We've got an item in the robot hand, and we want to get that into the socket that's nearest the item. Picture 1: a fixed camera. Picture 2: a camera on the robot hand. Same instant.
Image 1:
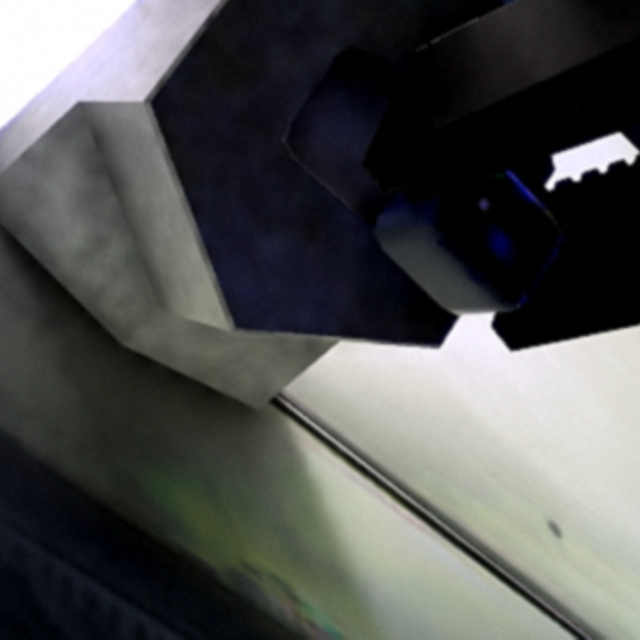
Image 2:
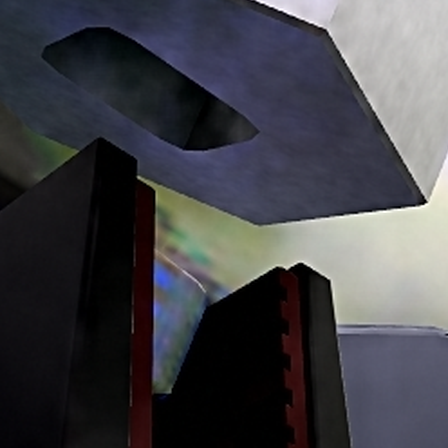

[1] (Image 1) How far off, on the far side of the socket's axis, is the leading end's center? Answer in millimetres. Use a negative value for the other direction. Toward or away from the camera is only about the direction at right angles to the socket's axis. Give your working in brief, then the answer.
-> Image 1: leading end at (436, 238), socket at (369, 138)
Image 2: leading end at (128, 258), socket at (148, 93)
Let g be the gap along the axis, d the offset away from image 1's camera, and s the offset downward in image 1
s ≈ 11.7 mm
In image 1 it looks 8.9 mm out along the axis: 0.48 g + 0.88 d - 0.05 s = 8.9
In image 2 it looks 16.8 mm out along the axis: 0.93 g - 0.07 d + 0.36 s = 16.8
Solving: g = 13.8 mm, d = 3.3 mm
Answer: 3.3
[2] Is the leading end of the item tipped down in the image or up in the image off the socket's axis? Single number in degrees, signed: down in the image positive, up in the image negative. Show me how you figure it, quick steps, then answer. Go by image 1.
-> Leading end at (436, 238)
10 mm back along its center line: (482, 231)
If it were straight, that would be at (480, 244)
The difference has a component of 13.2 px up in the image
At about 8.44 px/mm, that's 13.2 / 8.44 = 1.6 mm
Its tail end leans asin(1.6 / 10) = 9° that way, so its leading end points down in the image
Answer: 9
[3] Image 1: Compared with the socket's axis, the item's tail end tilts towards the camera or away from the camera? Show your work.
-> If it were straight, the item would be seen about 31° from end-on
It's seen about 33° from end-on
Its tail end leans 33 - 31 = 2° away from the camera, so its leading end points towards the camera
Answer: away
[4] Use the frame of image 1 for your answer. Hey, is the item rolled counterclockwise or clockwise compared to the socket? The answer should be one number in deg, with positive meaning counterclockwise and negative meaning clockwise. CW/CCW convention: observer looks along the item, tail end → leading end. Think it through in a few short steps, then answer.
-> Across its leading end, its midline runs from (391, 192) to (481, 282)
Matched to the socket, that would run from (388, 196) to (484, 277)
So it's rolled about 5° clockwise
Answer: -5
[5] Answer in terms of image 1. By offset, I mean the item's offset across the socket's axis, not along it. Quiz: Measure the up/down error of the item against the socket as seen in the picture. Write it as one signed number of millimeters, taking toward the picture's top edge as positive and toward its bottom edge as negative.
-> -11.7 mm
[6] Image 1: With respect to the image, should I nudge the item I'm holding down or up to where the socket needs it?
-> up
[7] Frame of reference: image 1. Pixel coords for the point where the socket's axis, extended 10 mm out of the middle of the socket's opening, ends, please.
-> (407, 140)
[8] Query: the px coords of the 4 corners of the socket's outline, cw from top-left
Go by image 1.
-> (350, 34), (458, 135), (387, 240), (272, 141)
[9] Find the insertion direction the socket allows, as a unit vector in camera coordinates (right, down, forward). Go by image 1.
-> [-0.56, -0.05, 0.83]
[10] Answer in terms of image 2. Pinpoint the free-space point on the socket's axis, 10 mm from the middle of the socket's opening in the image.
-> (109, 178)
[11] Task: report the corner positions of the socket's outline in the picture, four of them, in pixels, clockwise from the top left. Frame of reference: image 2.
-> (29, 53), (104, 19), (272, 135), (185, 155)
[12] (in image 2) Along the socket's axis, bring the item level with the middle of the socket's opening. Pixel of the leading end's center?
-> (178, 148)
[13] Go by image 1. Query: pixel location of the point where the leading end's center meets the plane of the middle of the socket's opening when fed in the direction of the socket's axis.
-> (382, 230)
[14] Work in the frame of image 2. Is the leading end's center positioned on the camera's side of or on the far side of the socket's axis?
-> far side
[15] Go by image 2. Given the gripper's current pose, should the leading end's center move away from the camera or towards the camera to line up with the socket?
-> towards
